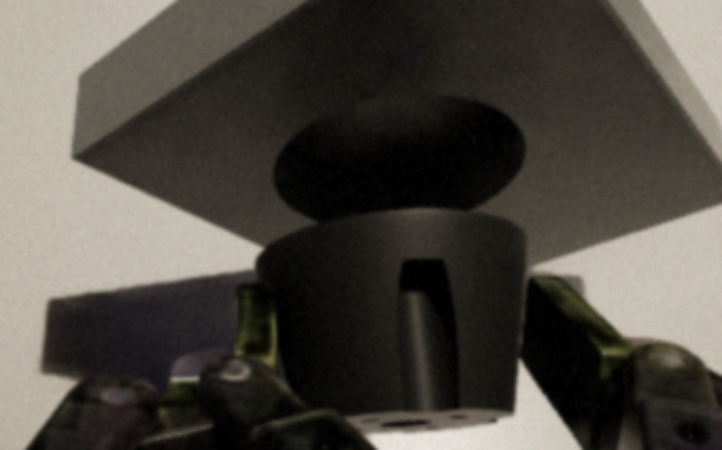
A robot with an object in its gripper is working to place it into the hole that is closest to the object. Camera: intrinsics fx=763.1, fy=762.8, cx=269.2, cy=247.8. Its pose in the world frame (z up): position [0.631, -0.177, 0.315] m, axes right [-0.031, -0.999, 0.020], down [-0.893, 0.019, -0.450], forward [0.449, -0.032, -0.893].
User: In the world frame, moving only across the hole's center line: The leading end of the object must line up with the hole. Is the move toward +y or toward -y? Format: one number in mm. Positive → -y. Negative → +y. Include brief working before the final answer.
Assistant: Move to the right ≈ 4.6 mm, along [0.00, -0.98, 0.22]
Move further from the camera ≈ 8.5 mm, along [0.00, -0.22, -0.98]
y: 4.6 × -0.98 + 8.5 × -0.22 = -6.4 mm
Answer: 6.4

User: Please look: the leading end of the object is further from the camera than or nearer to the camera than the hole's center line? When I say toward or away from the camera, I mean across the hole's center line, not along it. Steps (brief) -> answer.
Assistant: Leading end at [388, 259], hole at [396, 172]
Gap along the axis ≈ 28.7 mm
Pushed straight in, it lands at [376, 157]
Its miss has a component of 17.7 px nearer to the camera
Scale that way ≈ 2.09 px/mm
Offset = 17.7 / 2.09 = 8.5 mm
Answer: Nearer

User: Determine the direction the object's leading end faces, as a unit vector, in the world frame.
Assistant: [0.99, 0.02, 0.13]

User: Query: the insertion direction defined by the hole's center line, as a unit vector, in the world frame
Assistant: [1.00, 0.00, 0.00]

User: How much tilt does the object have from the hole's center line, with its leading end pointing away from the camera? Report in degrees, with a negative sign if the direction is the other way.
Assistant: -7

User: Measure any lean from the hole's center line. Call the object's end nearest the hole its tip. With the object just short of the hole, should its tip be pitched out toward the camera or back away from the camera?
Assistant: Back away from the camera

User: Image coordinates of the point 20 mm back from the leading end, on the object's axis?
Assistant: [397, 343]

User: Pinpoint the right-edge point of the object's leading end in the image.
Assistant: [527, 245]

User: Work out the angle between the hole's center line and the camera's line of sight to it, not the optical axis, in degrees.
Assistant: 58 deg

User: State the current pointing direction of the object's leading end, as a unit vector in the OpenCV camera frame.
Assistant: [-0.05, -0.94, 0.33]

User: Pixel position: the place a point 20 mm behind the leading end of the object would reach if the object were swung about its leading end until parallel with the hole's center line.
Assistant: [397, 340]
